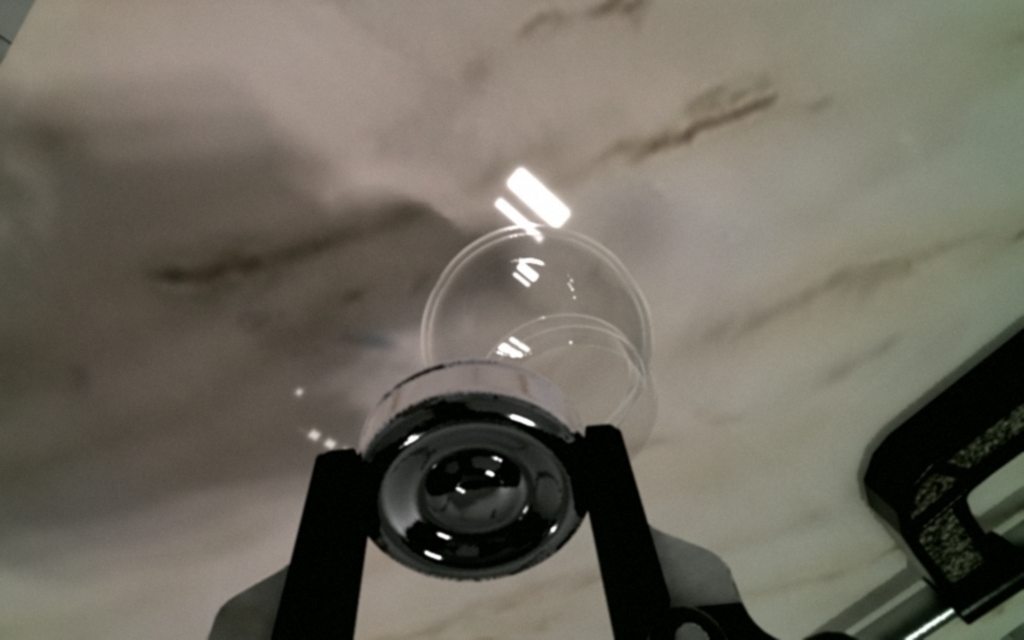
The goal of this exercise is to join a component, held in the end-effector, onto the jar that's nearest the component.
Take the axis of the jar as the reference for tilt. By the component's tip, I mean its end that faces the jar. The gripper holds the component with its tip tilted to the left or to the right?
The tip is tilted to the right.
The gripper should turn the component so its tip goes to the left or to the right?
So the tip goes to the left.
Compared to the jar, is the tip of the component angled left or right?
Right.
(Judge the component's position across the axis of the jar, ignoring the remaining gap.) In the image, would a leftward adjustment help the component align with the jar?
No
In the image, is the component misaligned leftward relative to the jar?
Yes
